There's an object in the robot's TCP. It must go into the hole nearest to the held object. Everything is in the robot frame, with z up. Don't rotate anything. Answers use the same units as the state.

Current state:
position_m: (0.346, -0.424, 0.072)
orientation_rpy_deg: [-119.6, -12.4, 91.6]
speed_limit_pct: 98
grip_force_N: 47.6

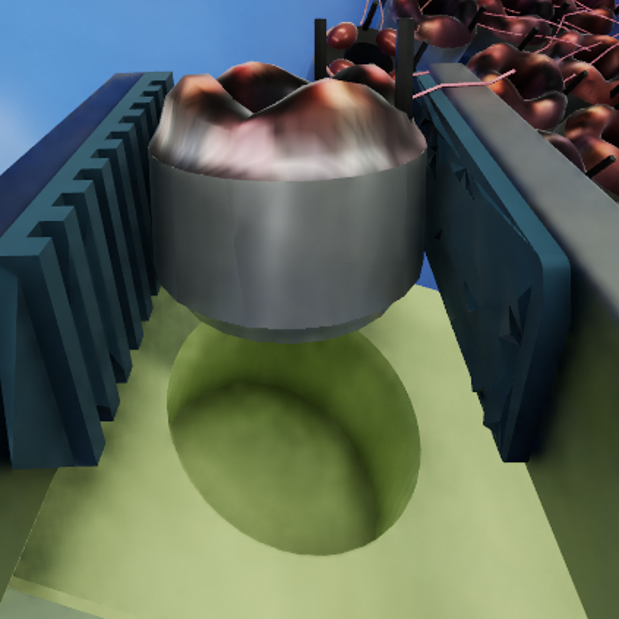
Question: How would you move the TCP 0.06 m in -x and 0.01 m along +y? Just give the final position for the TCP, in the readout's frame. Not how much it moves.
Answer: (0.286, -0.414, 0.072)
